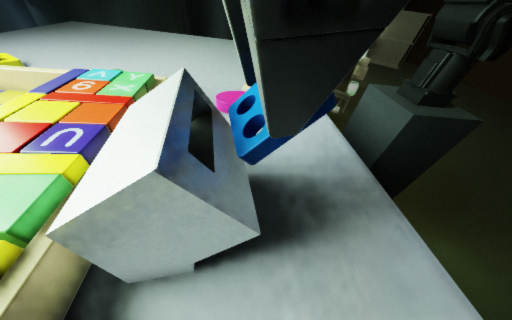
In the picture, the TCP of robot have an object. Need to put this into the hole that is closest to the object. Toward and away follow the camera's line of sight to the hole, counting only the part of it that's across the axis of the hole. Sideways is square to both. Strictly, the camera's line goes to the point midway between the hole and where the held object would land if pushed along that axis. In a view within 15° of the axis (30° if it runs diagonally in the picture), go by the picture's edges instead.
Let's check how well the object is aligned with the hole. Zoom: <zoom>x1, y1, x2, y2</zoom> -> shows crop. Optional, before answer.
<zoom>120, 30, 320, 230</zoom>
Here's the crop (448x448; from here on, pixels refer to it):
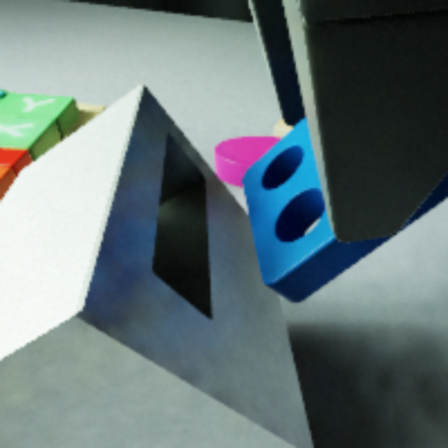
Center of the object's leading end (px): (262,233)
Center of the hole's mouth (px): (186,210)
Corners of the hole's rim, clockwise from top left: (167,130), (205,176), (212,321), (151,272)
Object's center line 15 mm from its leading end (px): (311,192)
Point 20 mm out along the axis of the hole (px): (272,156)
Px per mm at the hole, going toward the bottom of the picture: 5.4
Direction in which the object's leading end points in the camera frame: [-0.77, 0.55, 0.32]
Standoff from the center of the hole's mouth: 7.6 mm
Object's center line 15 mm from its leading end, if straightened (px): (318,201)
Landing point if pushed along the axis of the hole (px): (235,249)

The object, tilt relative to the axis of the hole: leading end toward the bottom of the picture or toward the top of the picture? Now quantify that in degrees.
Down, 9 degrees

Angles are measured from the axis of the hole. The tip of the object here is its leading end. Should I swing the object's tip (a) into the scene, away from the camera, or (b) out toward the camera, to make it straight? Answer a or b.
b

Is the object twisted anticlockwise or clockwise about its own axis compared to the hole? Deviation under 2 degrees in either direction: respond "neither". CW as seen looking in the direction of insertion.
neither

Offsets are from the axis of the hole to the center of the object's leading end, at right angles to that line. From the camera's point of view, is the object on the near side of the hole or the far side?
The far side.

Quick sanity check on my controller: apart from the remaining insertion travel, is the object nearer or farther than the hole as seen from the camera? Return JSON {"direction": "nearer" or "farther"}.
{"direction": "farther"}
